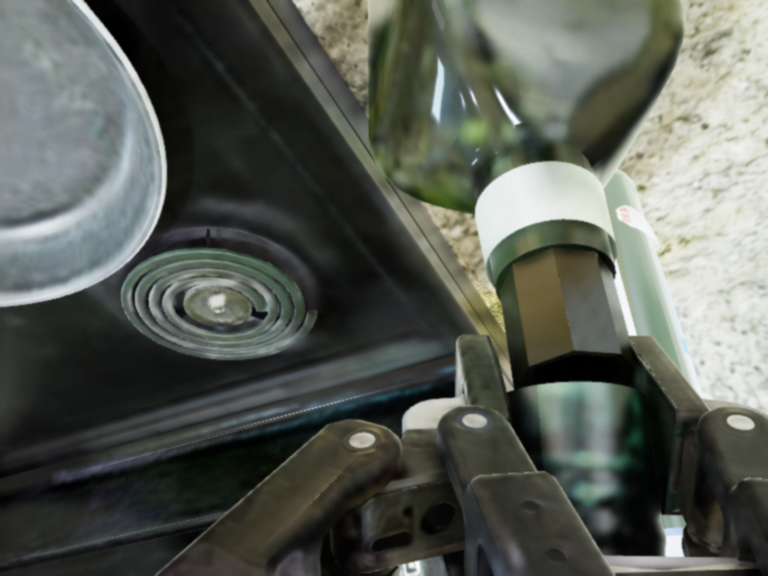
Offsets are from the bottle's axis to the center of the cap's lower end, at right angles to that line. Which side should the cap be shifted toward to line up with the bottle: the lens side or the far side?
the far side
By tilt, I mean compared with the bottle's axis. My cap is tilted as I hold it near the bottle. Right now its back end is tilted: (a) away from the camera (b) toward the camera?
a
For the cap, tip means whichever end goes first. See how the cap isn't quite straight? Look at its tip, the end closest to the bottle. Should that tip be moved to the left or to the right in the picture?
Left
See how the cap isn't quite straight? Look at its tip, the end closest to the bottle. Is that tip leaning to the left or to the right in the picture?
Right
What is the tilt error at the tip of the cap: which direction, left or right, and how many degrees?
Right, 6°
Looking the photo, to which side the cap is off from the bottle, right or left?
Left
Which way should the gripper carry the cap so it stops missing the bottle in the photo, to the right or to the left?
It should carry it to the right.
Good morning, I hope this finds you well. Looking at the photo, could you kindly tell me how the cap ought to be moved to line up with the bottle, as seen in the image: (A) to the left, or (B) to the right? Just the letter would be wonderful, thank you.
B
